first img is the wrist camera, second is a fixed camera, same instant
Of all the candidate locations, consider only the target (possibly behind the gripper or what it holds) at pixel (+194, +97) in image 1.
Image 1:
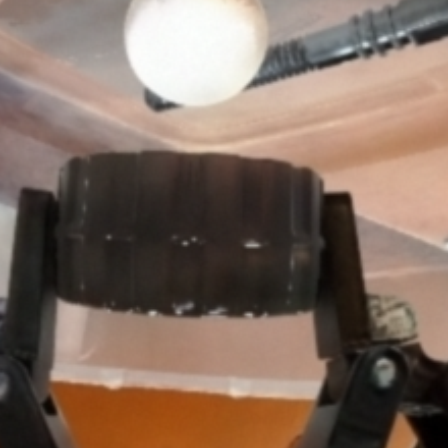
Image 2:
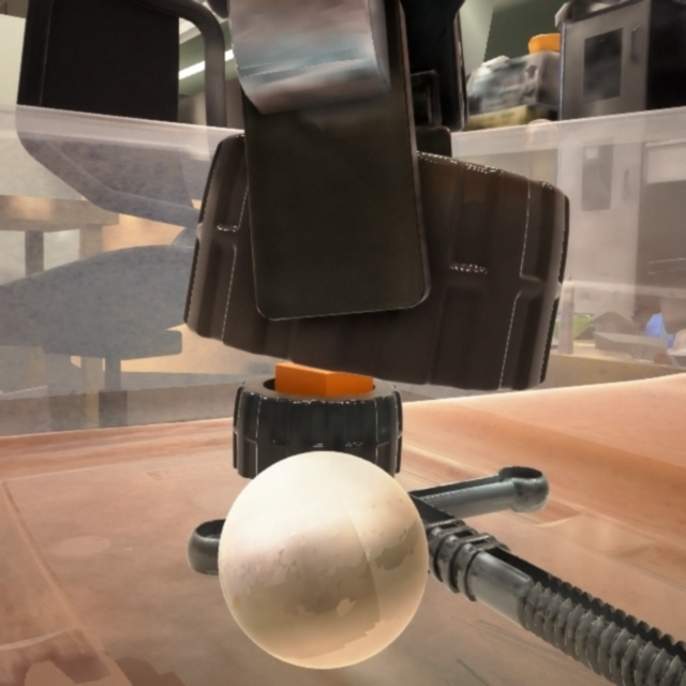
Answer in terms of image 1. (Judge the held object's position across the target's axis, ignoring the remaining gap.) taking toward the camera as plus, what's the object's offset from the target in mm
-6.1 mm
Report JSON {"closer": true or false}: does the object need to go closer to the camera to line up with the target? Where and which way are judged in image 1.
{"closer": true}
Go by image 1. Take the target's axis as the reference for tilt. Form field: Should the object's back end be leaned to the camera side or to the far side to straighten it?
The back end should be leaned 9° to the camera side.
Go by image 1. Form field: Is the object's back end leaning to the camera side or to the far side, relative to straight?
The back end leans 9° to the far side.
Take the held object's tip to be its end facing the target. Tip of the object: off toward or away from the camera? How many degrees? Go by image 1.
Toward, 9°
